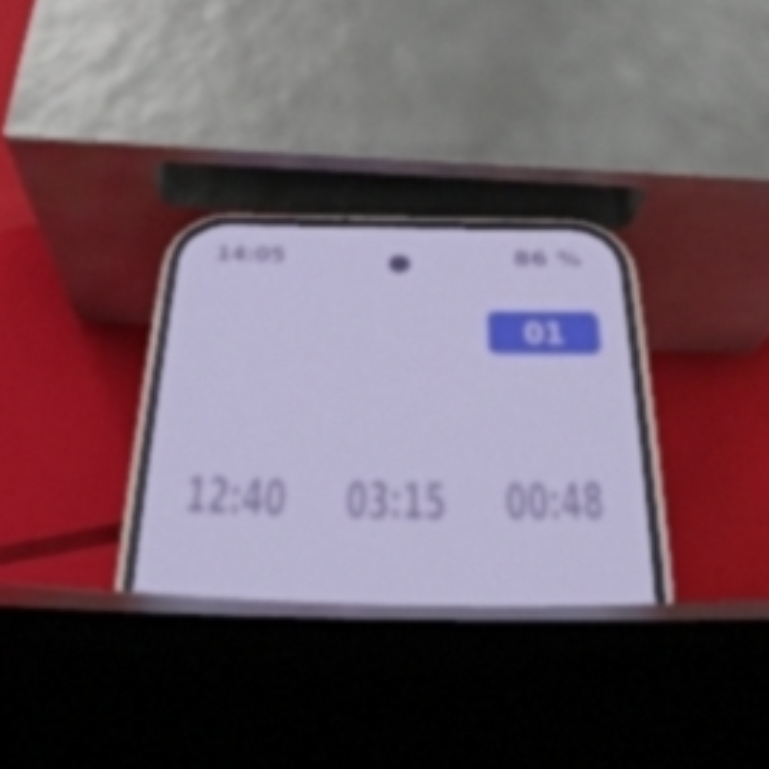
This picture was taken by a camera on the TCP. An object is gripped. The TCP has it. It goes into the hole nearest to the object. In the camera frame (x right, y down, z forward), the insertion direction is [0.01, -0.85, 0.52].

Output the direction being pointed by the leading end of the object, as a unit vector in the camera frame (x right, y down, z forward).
[0.01, -0.76, 0.64]
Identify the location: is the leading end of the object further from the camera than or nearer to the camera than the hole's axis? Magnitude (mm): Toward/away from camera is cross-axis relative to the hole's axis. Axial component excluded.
further, 3.4 mm
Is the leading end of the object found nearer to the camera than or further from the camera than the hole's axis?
further
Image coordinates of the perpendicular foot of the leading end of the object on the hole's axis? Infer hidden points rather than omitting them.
(400, 221)
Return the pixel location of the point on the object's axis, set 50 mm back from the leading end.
(395, 497)
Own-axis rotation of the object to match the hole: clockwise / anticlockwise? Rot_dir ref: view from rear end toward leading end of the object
clockwise
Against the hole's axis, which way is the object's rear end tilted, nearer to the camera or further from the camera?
nearer
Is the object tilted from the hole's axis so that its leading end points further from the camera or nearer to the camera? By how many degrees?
further, 9°
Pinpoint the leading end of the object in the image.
(399, 230)
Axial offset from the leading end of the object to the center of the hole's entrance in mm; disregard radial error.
4.7 mm
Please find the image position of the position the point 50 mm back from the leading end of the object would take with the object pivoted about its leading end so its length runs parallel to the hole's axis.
(394, 513)
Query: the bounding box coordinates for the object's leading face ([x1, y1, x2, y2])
[200, 209, 600, 249]
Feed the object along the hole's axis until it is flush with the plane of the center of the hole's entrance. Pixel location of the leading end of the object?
(400, 207)
